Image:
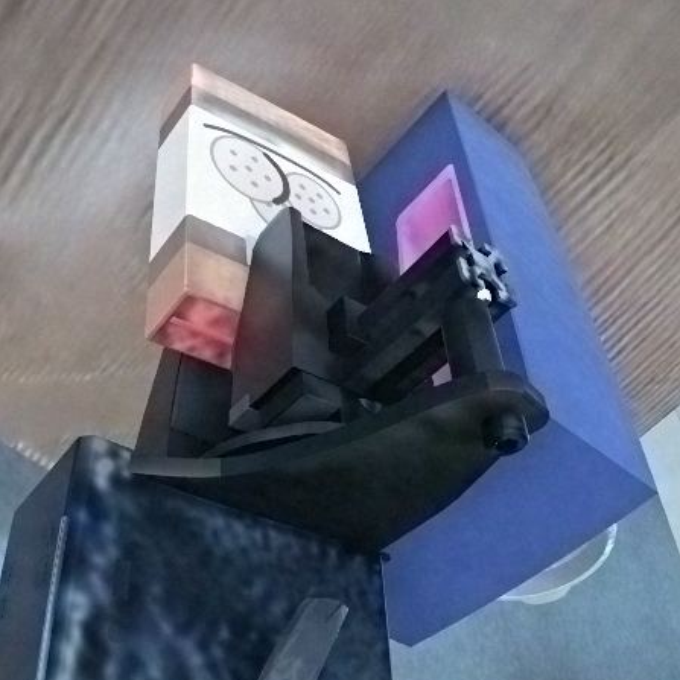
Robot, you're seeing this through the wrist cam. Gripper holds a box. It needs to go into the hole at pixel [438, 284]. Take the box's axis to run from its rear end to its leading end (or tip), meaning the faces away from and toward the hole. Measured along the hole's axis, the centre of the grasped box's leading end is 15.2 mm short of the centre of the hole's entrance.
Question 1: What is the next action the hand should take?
Swing the box's rear end 9.8° toward the top of the picture and 12.4° further from the camera, pivoting on its leading end. Roll it 5.4° anticlockwise, as seen from its rear end. Shift the box 7.5 mm toward the top of the picture and 15.0 mm nearer to the camera. Then push it straight in.

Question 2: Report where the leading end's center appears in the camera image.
[348, 259]

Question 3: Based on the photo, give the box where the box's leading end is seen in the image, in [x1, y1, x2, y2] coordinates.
[311, 139, 398, 411]

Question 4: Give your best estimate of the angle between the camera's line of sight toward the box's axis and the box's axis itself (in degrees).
59.4

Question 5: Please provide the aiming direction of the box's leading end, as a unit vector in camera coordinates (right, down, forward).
[0.82, 0.39, 0.42]

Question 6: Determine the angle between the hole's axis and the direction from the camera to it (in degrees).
64.7

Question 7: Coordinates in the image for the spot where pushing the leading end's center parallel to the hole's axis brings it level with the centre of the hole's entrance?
[397, 294]

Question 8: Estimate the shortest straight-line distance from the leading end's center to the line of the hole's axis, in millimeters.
16.8
